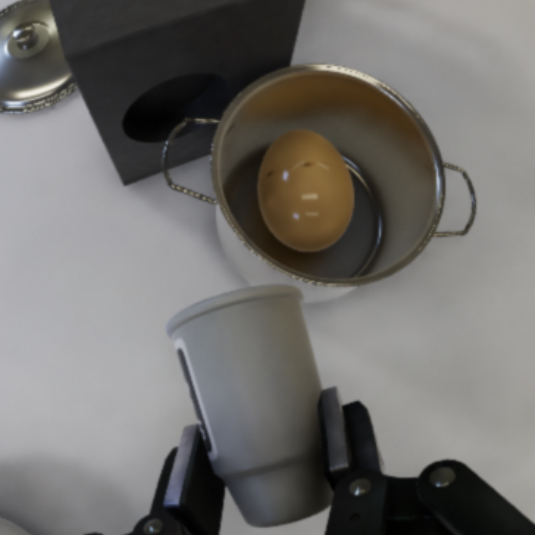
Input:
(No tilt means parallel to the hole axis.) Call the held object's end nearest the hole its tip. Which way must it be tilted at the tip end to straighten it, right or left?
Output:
left

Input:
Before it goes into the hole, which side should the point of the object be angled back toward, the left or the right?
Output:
It should be angled back toward the left.

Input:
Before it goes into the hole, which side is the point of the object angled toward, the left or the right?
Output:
It's angled toward the right.

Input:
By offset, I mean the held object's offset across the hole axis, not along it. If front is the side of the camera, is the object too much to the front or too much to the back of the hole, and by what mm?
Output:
Too much to the front, 19.8 mm.

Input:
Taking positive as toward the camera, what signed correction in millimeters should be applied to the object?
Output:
-19.8 mm

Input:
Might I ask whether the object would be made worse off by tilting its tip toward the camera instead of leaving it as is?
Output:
No

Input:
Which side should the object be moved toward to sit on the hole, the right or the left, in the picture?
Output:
right
